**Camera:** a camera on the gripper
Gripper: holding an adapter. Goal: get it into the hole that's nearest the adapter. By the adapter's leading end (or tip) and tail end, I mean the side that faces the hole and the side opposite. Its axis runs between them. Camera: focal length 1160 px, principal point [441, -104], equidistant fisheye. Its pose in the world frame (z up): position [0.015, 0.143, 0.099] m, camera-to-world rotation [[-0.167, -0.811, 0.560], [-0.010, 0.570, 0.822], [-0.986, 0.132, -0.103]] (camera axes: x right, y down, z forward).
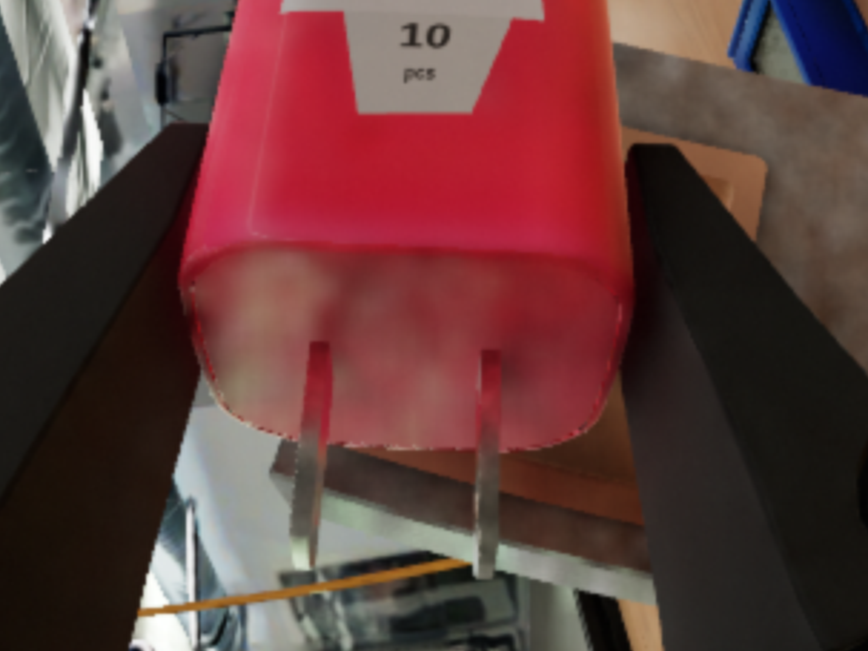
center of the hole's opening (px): [561, 296]
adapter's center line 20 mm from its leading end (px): [417, 149]
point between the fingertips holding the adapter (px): [421, 163]
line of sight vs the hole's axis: 22°
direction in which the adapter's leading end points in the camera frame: [-0.01, 0.78, 0.62]
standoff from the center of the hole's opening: 16.7 mm
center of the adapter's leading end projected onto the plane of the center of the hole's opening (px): [421, 332]

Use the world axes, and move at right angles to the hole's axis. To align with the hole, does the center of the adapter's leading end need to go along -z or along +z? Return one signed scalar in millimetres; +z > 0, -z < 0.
-16.1

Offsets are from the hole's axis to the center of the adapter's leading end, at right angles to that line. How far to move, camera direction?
5.8 mm away from the camera.

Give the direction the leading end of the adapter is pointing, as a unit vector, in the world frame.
[-0.28, 0.96, 0.05]

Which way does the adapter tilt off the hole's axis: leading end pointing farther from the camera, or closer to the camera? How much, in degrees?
11° closer

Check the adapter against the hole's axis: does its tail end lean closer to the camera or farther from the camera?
farther

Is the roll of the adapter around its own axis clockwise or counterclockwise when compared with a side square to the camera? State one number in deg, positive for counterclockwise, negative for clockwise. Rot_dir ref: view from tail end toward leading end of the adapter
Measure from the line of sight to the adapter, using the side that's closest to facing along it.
-3

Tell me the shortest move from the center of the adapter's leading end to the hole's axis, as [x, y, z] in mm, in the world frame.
[1.5, 0.2, -16.1]

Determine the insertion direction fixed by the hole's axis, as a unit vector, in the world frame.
[-0.11, 0.99, 0.00]

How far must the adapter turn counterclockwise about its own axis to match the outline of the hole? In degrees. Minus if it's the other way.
-15

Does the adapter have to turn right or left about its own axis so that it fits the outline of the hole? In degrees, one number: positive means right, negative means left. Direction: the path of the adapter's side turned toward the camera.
-15
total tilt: 11°
